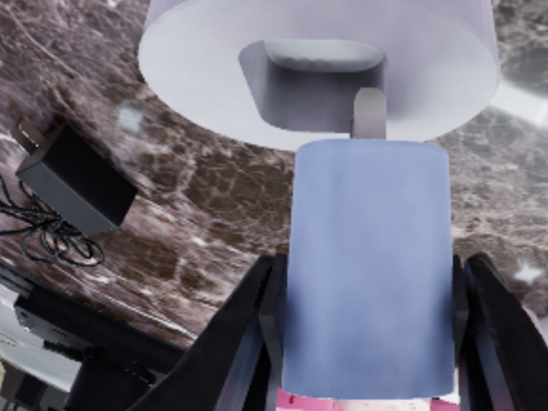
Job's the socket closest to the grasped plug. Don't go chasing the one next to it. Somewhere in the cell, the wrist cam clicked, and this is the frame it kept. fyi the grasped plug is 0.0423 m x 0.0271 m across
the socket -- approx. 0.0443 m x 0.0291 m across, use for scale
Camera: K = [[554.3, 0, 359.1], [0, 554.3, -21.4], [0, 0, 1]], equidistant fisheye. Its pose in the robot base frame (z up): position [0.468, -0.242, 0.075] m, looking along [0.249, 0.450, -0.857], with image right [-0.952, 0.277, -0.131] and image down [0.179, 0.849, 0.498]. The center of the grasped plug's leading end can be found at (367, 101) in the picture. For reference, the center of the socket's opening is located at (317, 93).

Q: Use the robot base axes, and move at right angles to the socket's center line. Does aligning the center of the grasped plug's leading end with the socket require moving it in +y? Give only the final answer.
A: No
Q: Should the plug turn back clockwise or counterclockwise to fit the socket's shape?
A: counterclockwise
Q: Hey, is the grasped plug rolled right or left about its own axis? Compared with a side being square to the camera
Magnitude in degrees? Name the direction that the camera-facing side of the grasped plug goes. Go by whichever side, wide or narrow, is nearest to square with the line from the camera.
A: Right, 5 deg
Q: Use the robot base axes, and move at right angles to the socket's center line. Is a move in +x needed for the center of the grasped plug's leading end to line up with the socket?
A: Yes
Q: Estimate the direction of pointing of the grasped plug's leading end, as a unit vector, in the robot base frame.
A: [-0.02, -0.41, -0.91]
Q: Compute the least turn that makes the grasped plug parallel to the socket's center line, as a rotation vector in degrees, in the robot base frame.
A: [1, -1, 0]
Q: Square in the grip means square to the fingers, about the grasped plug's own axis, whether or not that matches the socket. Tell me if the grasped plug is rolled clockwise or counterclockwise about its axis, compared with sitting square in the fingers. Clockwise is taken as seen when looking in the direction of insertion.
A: Clockwise
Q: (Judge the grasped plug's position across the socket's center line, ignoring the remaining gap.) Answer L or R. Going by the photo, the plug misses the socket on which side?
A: R
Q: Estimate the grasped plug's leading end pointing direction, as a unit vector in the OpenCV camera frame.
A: [0.02, -0.80, 0.59]
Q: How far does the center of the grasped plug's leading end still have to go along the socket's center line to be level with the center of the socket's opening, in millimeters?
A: 1.5 mm
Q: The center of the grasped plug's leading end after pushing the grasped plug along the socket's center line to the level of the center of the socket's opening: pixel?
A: (367, 95)
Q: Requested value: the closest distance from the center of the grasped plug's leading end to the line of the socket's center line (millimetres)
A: 10.5 mm
